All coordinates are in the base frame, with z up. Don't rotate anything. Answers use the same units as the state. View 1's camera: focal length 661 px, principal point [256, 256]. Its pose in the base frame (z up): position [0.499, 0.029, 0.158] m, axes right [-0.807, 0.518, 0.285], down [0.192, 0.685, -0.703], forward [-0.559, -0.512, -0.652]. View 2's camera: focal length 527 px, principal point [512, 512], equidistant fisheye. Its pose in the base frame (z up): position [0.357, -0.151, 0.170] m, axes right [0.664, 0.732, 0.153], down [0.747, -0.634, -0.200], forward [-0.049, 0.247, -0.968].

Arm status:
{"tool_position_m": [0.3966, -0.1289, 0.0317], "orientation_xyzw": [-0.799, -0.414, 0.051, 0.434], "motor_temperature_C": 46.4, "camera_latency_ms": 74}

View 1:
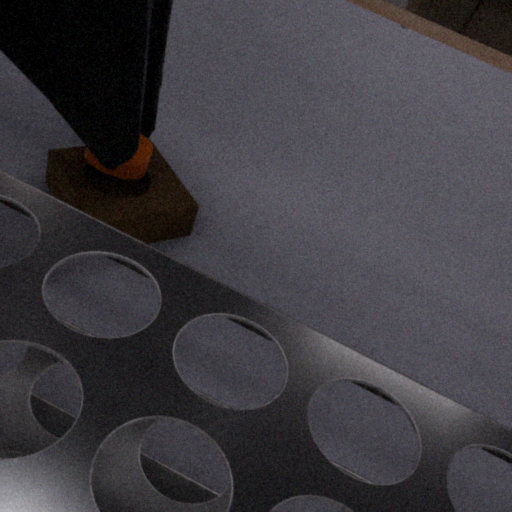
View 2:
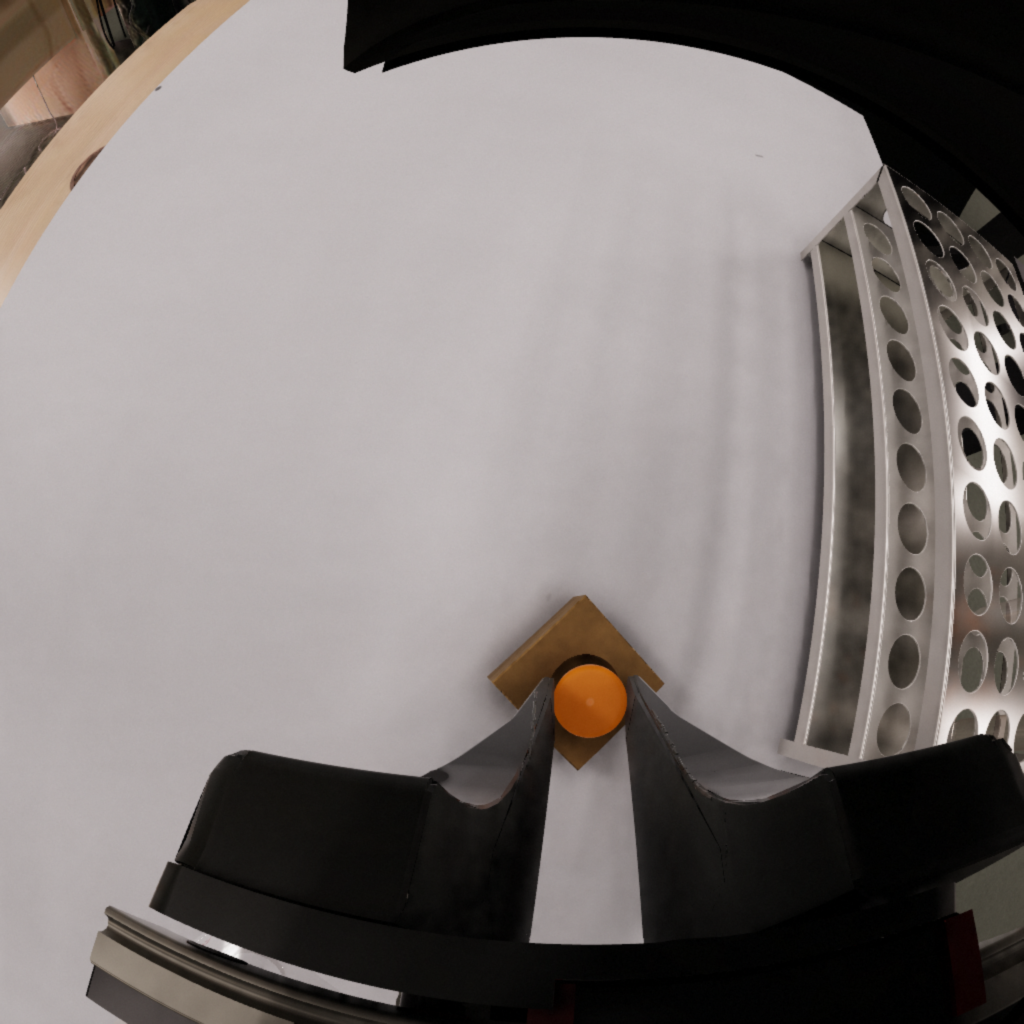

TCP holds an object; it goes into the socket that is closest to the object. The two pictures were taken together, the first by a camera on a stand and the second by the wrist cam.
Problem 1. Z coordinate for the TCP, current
0.0317

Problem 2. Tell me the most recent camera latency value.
74 ms
